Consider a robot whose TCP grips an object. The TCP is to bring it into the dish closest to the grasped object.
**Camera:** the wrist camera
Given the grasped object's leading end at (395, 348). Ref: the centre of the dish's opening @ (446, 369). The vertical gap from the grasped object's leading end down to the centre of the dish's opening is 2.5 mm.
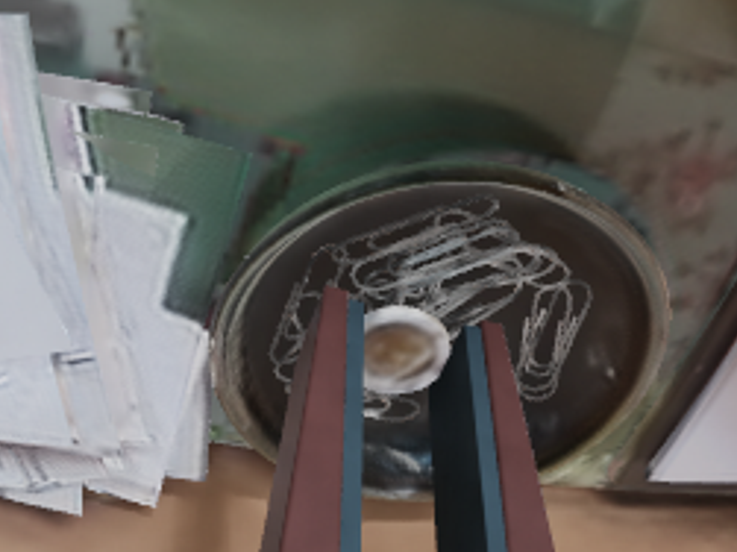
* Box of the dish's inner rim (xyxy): [223, 184, 659, 496]
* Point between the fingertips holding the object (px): (398, 355)
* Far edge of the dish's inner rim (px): (457, 494)
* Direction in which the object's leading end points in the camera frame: [0.01, -0.45, 0.89]
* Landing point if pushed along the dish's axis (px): (395, 338)

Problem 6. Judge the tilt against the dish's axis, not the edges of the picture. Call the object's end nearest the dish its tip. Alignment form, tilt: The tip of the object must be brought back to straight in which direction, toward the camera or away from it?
The tip must be brought back 4° toward the camera.

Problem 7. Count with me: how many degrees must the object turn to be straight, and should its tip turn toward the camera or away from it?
4 degrees, toward the camera.

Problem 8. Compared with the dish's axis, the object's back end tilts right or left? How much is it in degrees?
0 deg

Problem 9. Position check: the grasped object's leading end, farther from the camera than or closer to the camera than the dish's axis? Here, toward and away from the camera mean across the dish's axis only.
Closer
